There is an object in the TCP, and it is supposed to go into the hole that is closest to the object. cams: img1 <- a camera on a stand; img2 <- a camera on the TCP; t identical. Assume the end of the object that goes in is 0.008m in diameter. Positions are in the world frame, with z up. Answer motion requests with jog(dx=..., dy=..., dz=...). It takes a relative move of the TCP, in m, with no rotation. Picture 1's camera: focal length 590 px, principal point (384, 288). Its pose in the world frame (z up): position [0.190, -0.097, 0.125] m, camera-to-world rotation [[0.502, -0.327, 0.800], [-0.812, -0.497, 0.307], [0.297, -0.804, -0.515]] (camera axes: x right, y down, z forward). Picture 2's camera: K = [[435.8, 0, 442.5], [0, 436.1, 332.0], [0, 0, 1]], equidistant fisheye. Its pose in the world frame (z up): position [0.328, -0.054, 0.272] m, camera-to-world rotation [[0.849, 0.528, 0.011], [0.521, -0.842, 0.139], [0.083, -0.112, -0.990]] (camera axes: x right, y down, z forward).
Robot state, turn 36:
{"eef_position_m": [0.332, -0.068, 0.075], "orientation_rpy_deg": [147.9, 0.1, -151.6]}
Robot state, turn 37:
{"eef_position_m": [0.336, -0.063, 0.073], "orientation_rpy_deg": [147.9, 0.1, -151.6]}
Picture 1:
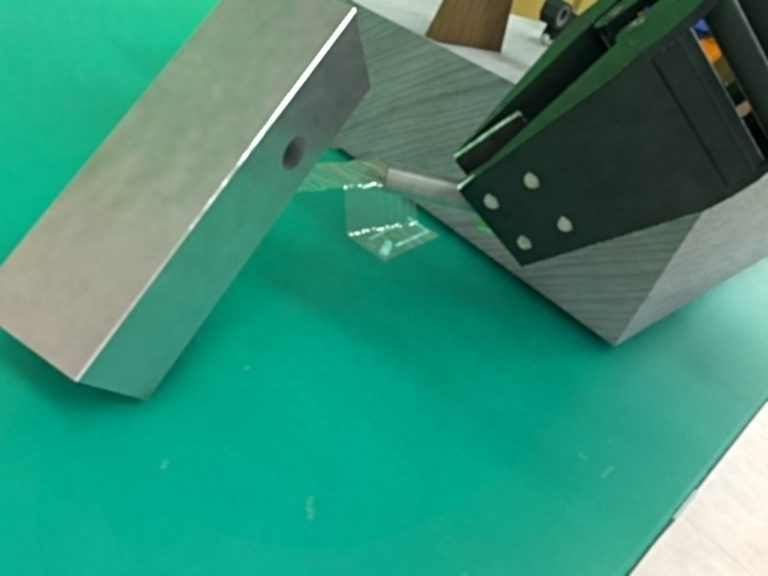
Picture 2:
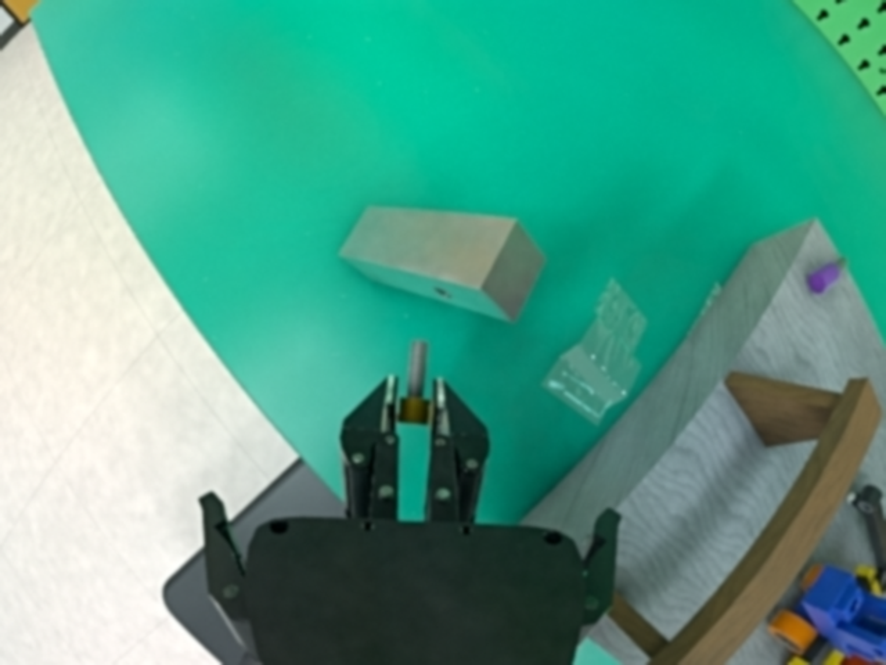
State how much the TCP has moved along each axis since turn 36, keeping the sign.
[0.004, 0.005, -0.002]
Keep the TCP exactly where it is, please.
jog(dx=0.000, dy=0.000, dz=0.000)
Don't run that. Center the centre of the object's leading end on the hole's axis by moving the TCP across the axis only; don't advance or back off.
jog(dx=-0.002, dy=0.000, dz=-0.005)
